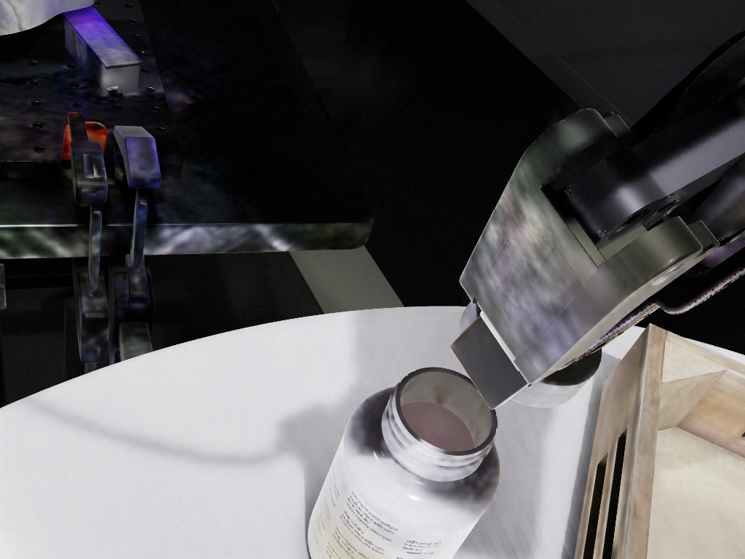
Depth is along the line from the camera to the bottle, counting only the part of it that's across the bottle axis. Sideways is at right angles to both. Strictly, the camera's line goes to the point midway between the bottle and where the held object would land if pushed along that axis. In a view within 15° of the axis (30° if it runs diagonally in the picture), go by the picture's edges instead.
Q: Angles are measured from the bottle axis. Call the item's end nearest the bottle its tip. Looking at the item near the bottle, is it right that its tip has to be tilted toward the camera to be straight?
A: Yes
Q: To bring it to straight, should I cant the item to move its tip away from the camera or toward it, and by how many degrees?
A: Tip toward the camera, 3°
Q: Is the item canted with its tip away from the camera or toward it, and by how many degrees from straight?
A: Tip away from the camera, 3°
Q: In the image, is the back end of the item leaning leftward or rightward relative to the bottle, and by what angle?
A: Rightward, 6°
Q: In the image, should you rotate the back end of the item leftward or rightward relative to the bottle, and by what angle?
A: Leftward, 6°
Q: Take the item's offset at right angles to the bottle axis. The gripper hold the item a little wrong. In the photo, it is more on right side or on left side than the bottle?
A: Right side
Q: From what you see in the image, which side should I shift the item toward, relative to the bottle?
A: The left
